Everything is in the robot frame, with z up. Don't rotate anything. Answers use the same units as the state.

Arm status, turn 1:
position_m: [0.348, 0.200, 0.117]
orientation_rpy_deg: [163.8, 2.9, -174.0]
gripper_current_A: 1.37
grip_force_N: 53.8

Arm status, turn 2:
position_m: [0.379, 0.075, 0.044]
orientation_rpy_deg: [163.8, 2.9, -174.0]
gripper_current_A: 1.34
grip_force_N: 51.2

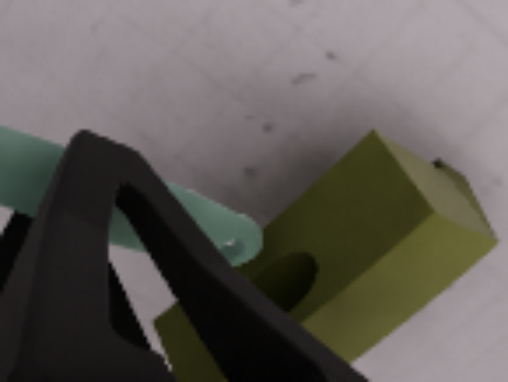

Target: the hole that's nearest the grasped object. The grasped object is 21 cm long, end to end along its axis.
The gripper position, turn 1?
[0.348, 0.200, 0.117]
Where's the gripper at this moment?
[0.379, 0.075, 0.044]
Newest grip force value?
51.2 N
